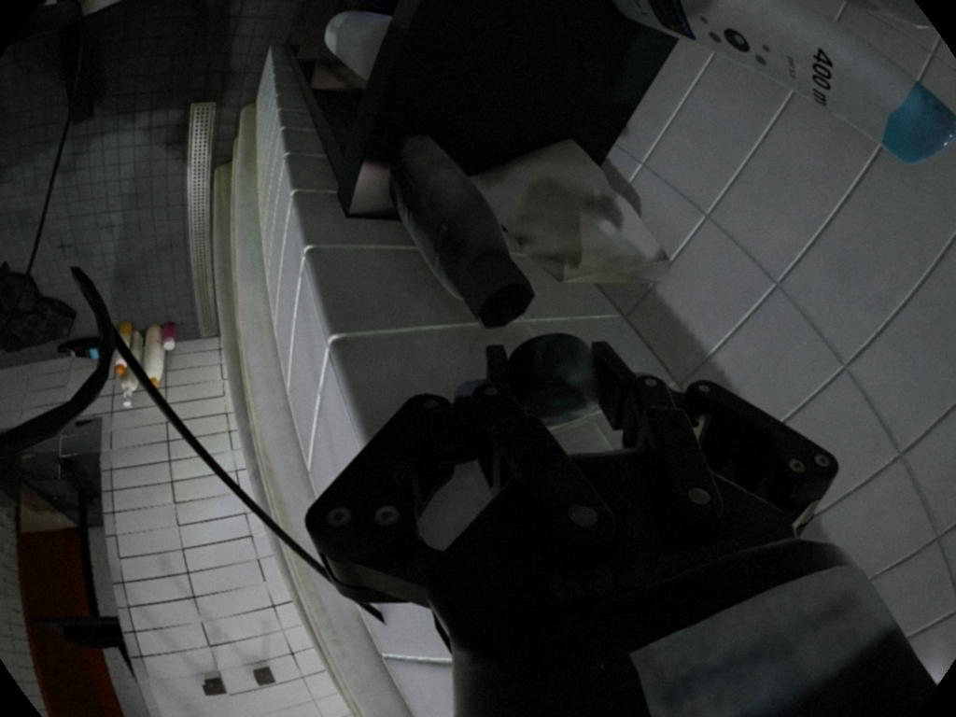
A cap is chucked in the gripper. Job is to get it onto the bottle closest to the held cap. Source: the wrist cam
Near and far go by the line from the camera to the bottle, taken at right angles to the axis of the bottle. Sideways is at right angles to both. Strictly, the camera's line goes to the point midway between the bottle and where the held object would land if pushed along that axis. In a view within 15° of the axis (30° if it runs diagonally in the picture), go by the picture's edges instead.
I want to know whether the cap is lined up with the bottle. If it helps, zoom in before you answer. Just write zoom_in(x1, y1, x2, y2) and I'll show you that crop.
zoom_in(450, 250, 660, 460)
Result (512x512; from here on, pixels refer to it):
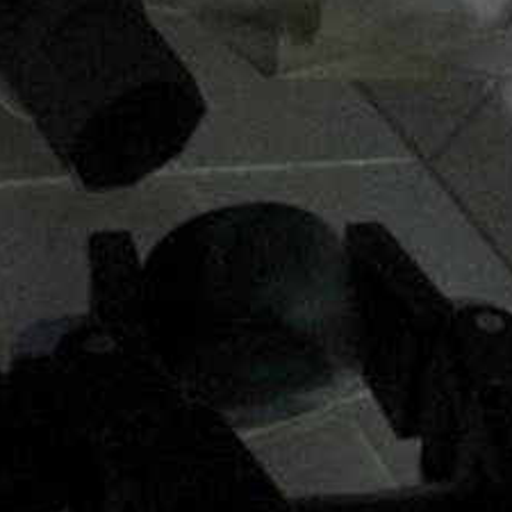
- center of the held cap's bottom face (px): (240, 262)
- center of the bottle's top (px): (137, 136)
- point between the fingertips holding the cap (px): (235, 271)
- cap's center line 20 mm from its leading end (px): (259, 364)
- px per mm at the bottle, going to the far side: 2.9
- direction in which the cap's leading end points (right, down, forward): [-0.05, -0.81, 0.58]
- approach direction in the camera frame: [-0.45, -0.76, 0.47]
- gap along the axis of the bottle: 32.7 mm
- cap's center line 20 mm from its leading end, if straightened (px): (303, 355)
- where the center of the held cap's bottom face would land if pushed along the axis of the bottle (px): (148, 130)

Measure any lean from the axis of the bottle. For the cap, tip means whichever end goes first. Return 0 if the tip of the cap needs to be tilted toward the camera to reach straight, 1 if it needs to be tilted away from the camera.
0

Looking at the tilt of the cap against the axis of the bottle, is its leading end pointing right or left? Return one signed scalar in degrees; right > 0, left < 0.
+20

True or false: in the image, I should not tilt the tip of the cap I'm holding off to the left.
False

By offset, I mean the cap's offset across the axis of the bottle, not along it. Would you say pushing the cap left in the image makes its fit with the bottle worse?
No

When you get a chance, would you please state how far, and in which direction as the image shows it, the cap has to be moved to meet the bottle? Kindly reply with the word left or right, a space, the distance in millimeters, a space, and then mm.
left 2.2 mm
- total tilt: 24°
